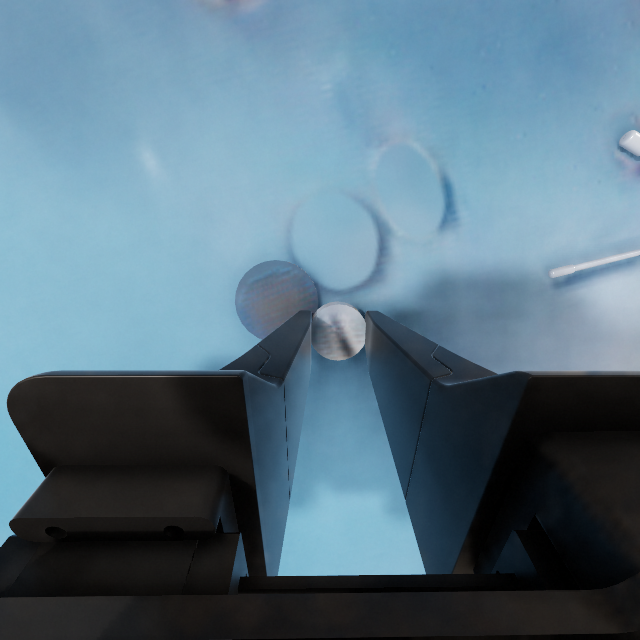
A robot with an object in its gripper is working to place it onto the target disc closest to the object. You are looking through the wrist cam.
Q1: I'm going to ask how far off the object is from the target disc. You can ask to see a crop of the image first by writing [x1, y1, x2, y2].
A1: [200, 150, 520, 470]
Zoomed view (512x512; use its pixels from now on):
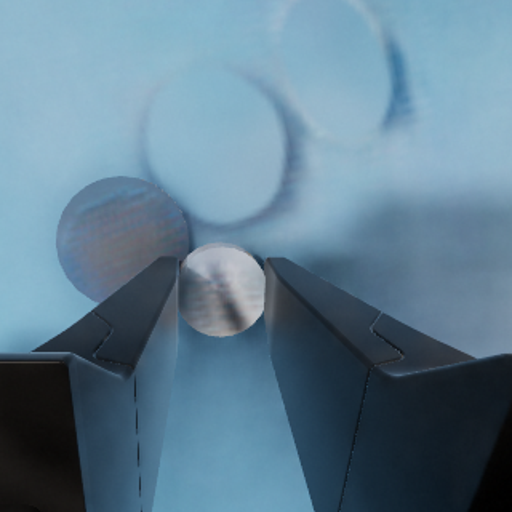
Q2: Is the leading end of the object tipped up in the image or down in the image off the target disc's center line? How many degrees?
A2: 2.8 degrees up
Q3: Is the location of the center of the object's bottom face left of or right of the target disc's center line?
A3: right
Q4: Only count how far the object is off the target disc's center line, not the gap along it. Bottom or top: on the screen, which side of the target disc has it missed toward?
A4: bottom
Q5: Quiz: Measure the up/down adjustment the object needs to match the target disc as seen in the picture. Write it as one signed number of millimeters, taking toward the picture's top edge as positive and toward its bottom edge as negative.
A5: +9.4 mm
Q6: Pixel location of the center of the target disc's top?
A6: (122, 243)
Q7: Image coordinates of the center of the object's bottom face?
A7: (219, 285)
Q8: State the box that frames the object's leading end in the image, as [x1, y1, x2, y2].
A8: [175, 242, 263, 327]
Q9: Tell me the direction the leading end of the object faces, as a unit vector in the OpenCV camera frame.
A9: [-0.02, -0.23, 0.97]
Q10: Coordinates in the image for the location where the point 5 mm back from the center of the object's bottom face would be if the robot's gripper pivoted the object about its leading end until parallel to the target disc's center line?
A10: (221, 290)
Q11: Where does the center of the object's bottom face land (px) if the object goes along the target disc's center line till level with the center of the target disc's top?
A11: (218, 284)
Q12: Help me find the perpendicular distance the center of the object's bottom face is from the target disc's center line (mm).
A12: 23.6
